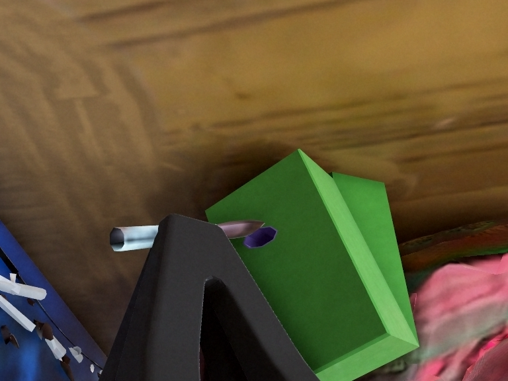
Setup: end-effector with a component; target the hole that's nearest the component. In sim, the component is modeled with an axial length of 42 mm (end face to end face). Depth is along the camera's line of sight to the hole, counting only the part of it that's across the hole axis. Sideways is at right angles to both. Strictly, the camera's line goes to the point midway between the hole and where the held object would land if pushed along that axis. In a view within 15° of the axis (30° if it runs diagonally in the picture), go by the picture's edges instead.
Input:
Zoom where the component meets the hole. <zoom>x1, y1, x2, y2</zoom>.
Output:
<zoom>200, 160, 300, 260</zoom>
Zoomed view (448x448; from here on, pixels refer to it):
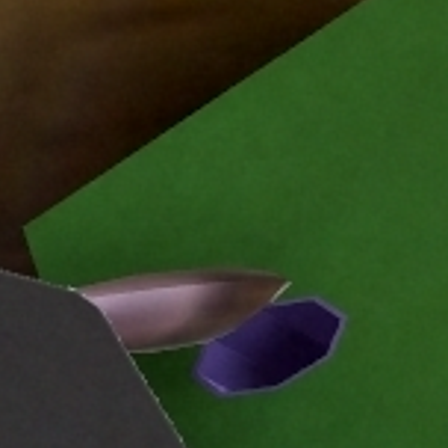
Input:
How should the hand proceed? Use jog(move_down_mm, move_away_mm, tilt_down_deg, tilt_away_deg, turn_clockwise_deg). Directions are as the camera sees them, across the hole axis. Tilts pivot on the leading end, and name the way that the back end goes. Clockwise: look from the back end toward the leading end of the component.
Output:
jog(1.7, -0.1, -21, 0, 0)
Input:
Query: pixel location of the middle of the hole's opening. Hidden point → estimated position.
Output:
[268, 346]
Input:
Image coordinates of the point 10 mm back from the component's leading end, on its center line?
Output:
[136, 315]
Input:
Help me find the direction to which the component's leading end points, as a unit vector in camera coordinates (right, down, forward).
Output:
[0.64, 0.00, 0.77]
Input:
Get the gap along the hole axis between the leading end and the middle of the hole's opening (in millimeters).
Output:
2.6
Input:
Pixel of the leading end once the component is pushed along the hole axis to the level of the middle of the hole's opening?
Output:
[281, 318]
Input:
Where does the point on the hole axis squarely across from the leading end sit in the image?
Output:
[244, 334]
